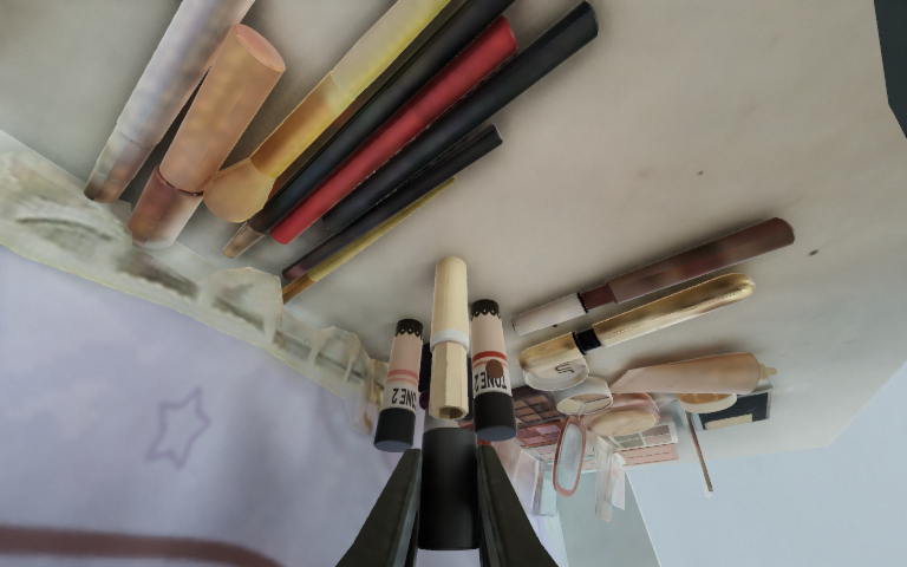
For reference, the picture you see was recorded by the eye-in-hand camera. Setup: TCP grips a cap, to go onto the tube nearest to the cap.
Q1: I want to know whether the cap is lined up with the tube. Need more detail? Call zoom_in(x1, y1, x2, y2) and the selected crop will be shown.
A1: zoom_in(340, 357, 550, 567)
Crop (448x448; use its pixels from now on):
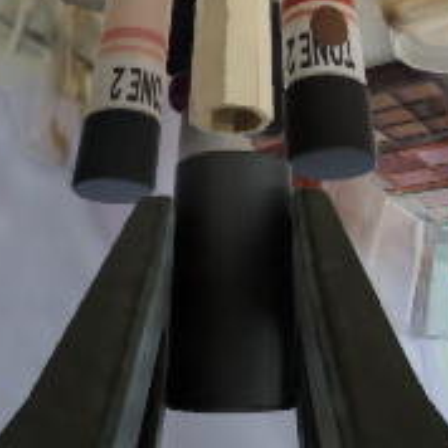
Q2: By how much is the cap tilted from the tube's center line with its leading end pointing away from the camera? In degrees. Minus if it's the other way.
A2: -7
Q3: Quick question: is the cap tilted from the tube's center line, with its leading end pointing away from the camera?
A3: no
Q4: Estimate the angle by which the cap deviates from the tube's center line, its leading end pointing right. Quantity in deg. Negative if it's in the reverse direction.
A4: -1
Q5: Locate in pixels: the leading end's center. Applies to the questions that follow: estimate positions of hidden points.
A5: (233, 162)
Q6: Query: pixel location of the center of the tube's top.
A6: (230, 120)
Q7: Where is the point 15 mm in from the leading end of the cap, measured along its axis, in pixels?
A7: (232, 276)
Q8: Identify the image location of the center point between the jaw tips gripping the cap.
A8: (232, 219)
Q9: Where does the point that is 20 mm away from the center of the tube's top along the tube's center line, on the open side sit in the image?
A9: (228, 262)
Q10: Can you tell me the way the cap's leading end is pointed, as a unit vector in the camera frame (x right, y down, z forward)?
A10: [0.00, -0.78, 0.62]
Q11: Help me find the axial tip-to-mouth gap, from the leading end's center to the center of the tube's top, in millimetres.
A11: 6.4
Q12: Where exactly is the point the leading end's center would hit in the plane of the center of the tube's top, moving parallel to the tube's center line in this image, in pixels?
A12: (233, 121)
